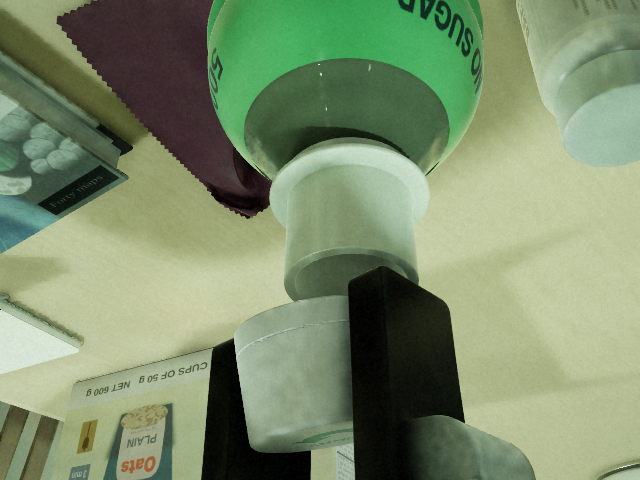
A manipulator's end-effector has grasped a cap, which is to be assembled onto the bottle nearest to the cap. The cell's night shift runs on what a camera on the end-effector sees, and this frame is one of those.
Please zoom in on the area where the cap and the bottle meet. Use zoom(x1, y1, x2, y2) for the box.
zoom(160, 170, 470, 480)
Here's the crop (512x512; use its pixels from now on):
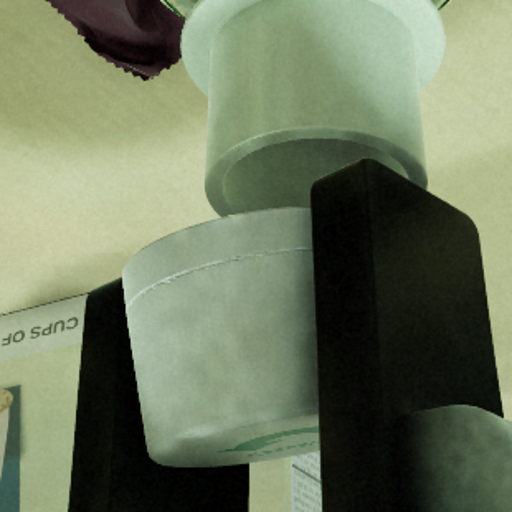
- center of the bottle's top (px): (315, 192)
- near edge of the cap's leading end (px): (256, 209)
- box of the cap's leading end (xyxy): [122, 204, 387, 297]
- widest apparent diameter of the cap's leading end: 268 px
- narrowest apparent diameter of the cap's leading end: 82 px
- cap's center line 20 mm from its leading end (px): (285, 432)
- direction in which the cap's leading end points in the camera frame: [-0.16, -0.90, 0.42]
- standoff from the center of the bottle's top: 5.1 mm
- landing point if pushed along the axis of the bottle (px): (256, 216)
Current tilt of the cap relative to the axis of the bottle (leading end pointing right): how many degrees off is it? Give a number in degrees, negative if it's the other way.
-10
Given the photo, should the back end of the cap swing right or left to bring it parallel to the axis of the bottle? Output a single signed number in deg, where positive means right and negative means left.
-10
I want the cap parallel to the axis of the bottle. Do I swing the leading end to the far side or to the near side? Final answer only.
far side
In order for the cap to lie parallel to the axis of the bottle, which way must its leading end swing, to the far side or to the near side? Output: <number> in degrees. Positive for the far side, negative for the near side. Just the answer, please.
11
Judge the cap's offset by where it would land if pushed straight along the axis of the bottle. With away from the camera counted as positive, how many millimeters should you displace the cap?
-5.5 mm
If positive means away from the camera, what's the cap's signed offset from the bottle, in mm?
+5.5 mm
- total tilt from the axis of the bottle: 14°
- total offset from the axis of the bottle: 8.8 mm
